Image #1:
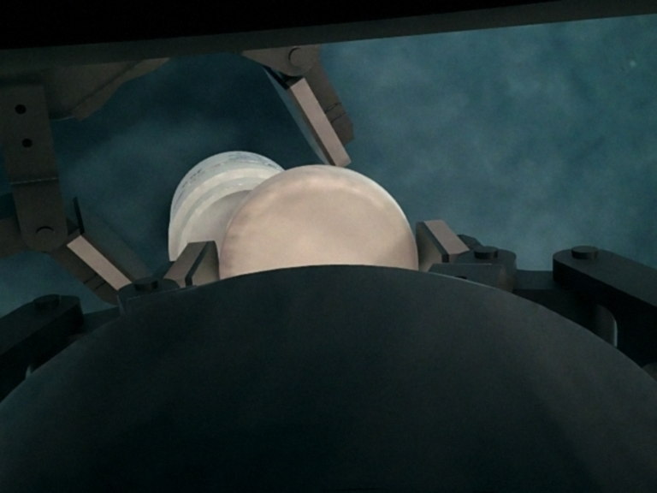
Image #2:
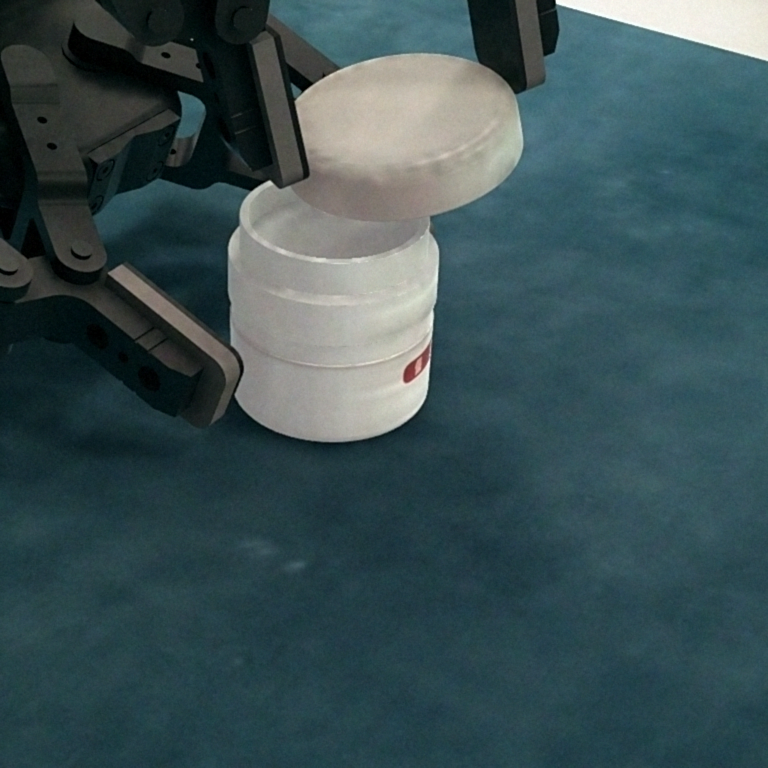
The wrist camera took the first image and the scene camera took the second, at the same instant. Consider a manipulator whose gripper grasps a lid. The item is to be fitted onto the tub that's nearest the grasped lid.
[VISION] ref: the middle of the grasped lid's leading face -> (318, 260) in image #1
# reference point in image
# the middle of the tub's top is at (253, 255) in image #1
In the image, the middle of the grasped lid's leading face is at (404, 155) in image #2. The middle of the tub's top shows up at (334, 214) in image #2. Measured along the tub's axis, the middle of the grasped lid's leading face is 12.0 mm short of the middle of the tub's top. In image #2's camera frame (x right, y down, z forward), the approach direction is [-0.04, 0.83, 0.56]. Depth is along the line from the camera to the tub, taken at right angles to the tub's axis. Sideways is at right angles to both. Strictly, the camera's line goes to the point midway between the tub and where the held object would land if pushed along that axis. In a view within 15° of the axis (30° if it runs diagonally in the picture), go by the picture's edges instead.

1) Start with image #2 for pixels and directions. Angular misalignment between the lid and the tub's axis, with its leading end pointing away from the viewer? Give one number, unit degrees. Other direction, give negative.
4
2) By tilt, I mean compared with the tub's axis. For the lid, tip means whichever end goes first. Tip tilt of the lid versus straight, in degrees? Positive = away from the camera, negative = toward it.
+4°
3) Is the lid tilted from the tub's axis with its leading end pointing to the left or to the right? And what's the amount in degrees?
Right, 10 degrees
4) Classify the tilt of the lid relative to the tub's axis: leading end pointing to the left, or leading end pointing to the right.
Right
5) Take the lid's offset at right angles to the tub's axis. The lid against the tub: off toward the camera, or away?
away
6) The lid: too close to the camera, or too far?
Too far
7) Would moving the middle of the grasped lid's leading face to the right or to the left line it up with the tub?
Left
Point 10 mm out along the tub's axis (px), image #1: (257, 266)
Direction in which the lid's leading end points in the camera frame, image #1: [-0.04, -0.30, 0.95]
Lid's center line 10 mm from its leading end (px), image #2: (398, 118)
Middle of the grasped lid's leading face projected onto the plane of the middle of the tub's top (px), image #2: (401, 200)
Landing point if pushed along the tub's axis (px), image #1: (310, 247)
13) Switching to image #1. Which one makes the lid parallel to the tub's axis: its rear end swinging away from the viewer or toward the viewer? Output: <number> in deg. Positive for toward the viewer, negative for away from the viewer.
-5
